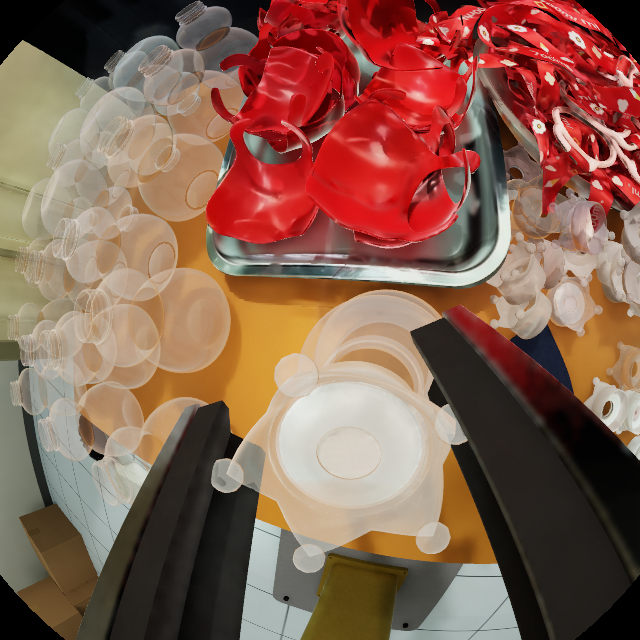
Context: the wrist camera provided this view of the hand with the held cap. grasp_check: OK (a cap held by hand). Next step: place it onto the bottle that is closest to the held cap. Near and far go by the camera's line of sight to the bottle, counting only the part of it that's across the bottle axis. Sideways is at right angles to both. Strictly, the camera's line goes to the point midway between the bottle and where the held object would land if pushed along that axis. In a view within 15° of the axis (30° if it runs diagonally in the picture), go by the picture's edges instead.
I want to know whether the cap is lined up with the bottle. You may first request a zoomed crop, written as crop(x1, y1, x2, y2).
crop(270, 300, 520, 550)
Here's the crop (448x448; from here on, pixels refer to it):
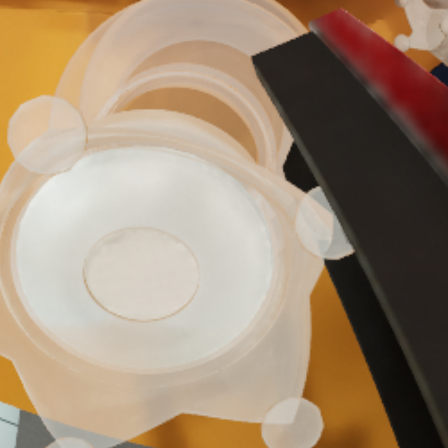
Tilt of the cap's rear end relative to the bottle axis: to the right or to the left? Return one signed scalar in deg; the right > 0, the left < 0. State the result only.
8
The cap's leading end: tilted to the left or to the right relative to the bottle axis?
left
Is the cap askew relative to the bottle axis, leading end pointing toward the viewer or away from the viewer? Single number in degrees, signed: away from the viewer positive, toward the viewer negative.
-2
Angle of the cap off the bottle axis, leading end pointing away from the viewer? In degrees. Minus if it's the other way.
-2
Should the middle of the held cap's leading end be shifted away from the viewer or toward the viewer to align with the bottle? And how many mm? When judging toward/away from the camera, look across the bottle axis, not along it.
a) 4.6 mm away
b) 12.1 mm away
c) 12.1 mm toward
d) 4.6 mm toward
d
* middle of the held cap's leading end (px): (149, 229)
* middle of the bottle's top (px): (172, 173)
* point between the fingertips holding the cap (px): (102, 178)
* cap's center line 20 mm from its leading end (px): (137, 299)
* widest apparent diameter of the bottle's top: 192 px
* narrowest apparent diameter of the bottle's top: 185 px
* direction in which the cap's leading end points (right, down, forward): [0.18, -0.06, 0.98]
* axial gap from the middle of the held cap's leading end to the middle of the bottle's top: 18.7 mm
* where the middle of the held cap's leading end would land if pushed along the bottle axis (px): (166, 196)
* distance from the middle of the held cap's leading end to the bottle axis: 4.7 mm
